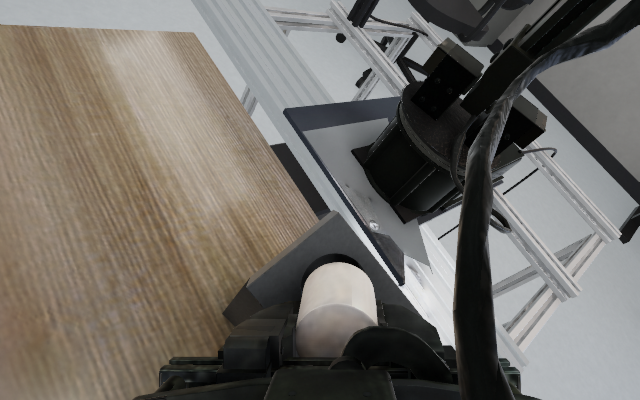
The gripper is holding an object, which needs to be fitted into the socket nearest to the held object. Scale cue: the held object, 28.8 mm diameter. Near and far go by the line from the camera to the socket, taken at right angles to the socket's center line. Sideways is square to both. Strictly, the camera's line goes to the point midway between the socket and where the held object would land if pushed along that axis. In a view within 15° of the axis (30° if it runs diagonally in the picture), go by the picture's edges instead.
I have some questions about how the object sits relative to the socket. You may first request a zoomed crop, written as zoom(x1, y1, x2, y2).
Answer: zoom(280, 210, 440, 370)
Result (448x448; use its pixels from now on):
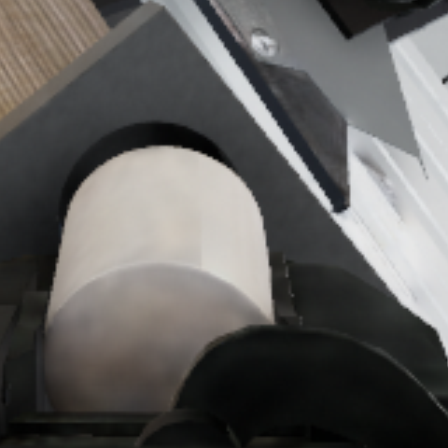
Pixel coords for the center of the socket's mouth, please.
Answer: (153, 216)
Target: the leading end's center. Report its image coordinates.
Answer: (163, 235)
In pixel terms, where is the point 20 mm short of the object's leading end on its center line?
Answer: (162, 316)
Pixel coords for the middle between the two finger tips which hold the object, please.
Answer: (165, 335)
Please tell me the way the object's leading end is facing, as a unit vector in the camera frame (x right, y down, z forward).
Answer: [0.06, -0.28, 0.96]
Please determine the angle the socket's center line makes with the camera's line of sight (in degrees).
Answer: 15.8
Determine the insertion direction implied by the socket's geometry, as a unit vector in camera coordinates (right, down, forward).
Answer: [-0.08, -0.03, 1.00]
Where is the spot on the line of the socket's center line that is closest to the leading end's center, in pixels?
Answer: (164, 239)
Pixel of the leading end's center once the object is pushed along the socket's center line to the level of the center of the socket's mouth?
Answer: (153, 212)
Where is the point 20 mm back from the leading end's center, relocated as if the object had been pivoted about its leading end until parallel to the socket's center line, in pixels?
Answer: (183, 278)
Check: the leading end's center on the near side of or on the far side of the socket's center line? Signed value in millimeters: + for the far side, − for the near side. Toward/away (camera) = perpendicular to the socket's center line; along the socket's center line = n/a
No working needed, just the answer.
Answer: -1
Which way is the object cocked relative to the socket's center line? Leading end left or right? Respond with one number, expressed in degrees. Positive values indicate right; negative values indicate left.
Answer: 13.2
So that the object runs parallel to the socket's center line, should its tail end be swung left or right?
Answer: right
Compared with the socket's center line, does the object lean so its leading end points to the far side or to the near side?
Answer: near side
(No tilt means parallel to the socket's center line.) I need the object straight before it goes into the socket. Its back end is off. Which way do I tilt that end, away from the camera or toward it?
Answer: Toward the camera.
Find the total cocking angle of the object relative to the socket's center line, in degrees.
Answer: 16.8
